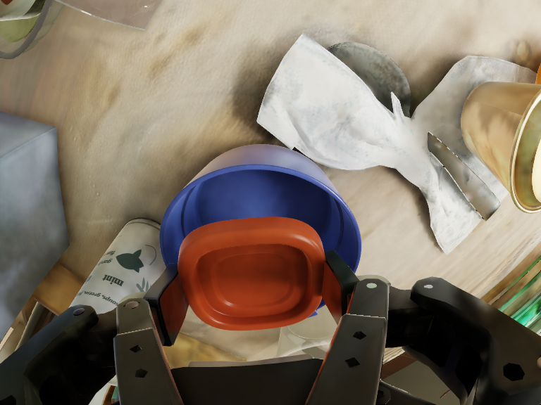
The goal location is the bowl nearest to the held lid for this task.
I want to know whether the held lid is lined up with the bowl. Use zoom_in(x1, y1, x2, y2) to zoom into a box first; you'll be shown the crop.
zoom_in(40, 70, 360, 390)
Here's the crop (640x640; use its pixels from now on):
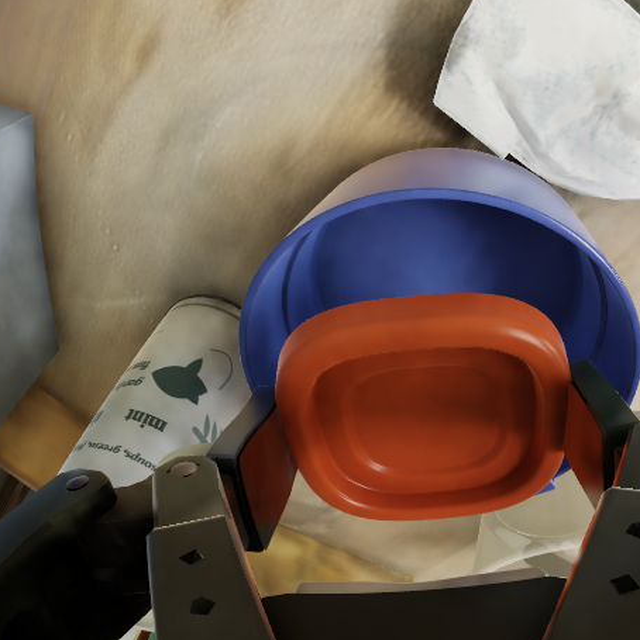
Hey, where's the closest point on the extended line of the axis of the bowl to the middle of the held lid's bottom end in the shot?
[434, 415]
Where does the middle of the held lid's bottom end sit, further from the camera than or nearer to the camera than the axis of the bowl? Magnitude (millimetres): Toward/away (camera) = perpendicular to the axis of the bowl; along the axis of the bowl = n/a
0.4 mm nearer
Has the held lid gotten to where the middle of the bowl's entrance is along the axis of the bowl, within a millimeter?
No
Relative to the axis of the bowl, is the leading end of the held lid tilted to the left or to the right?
Left
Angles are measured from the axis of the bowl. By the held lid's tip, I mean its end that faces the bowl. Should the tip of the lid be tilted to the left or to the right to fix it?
The tip should be tilted to the right.
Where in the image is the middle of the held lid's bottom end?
[426, 413]
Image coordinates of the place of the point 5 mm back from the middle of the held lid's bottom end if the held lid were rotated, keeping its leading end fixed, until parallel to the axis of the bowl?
[425, 428]
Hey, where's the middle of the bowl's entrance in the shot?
[437, 384]
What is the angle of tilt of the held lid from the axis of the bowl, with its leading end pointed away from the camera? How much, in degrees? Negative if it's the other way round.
1
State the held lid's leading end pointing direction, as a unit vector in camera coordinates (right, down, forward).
[-0.08, -0.49, 0.87]
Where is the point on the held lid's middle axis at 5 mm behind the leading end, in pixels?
[427, 428]
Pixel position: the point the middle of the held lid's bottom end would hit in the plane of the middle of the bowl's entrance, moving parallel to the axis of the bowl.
[429, 382]
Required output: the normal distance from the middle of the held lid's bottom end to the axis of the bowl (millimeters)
1.9
